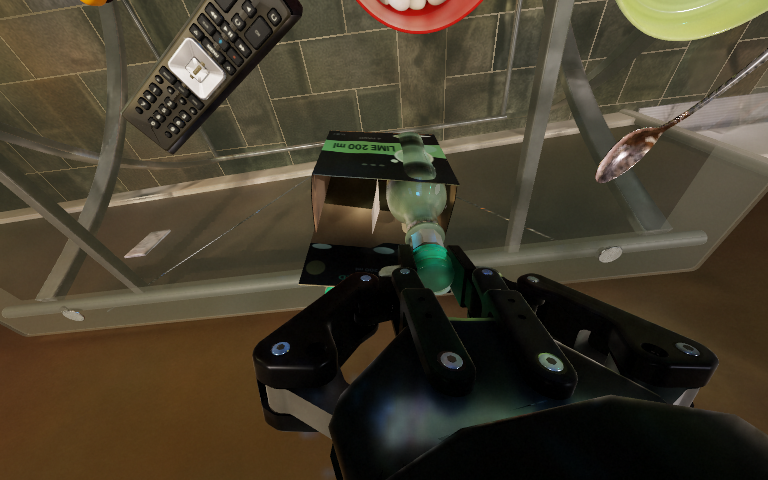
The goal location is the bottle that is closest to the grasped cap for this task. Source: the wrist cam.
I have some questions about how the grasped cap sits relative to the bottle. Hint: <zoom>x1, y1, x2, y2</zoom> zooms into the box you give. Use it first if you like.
<zoom>370, 220, 470, 320</zoom>
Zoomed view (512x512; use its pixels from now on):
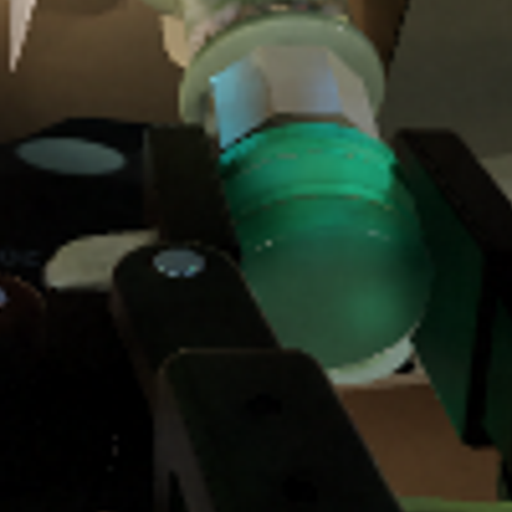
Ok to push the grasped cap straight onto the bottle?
Not yet. Shift the grasped cap 1.7 mm toward the camera. Then push it straight on.
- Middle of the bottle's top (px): (298, 173)
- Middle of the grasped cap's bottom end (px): (300, 201)
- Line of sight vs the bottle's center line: 44°
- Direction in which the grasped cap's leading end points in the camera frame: [-0.01, -0.65, 0.76]
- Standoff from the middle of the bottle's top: 3.0 mm
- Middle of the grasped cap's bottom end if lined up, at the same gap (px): (301, 190)
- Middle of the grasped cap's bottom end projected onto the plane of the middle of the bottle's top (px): (296, 184)
